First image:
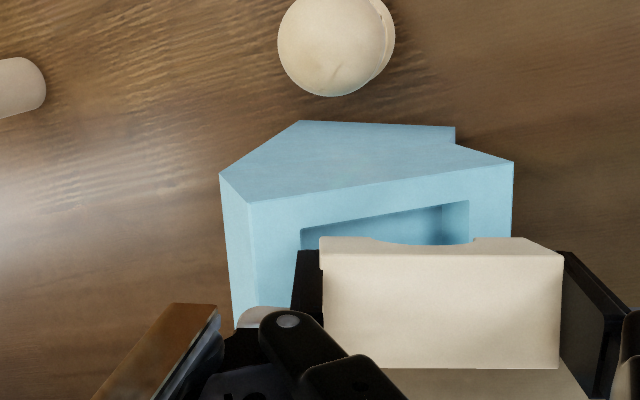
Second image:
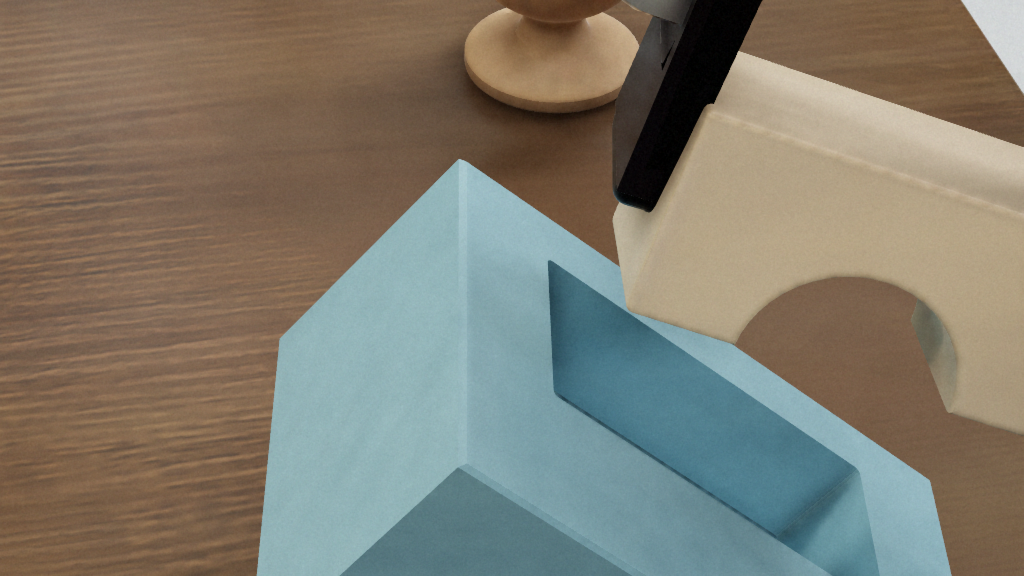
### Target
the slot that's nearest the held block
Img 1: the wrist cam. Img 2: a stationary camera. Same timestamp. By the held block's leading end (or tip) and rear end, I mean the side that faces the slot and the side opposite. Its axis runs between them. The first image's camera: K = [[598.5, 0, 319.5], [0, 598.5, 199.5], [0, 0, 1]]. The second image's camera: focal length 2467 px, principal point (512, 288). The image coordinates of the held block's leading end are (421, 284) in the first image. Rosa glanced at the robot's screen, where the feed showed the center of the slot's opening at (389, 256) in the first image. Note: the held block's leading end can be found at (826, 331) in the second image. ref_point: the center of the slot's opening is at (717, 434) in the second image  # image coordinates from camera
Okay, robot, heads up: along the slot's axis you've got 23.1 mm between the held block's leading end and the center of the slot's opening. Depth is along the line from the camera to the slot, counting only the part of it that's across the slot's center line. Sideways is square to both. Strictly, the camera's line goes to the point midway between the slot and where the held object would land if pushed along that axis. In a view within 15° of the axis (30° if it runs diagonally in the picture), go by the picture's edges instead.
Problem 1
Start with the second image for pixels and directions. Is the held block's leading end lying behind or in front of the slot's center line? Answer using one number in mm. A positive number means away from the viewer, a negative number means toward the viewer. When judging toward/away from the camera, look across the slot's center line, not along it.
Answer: -1.2
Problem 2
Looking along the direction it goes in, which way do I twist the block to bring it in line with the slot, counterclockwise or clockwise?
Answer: Twist it 5° counterclockwise.
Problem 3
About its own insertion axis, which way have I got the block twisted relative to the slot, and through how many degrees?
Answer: Clockwise, through 5 degrees.
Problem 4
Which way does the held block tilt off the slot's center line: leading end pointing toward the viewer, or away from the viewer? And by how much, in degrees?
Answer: Away, 1 deg
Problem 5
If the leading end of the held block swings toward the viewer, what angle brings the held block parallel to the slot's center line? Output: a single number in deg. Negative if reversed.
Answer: 1
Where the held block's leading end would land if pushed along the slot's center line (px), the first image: (386, 258)
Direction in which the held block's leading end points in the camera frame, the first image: [-0.01, -0.10, 1.00]
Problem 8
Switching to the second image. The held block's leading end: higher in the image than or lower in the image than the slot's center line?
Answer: Higher
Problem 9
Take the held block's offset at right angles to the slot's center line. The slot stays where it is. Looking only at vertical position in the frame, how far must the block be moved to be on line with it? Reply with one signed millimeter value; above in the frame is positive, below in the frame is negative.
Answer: -0.9 mm
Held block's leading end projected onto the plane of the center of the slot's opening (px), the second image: (710, 432)
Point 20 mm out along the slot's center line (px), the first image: (419, 278)
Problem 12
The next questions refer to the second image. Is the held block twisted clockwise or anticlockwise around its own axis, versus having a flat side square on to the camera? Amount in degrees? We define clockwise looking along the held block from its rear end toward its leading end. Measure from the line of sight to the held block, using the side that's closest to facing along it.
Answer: Anticlockwise, 18 deg
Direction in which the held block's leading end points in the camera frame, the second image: [-0.34, 0.86, 0.39]
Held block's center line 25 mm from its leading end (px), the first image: (437, 308)
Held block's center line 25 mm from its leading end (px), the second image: (900, 170)
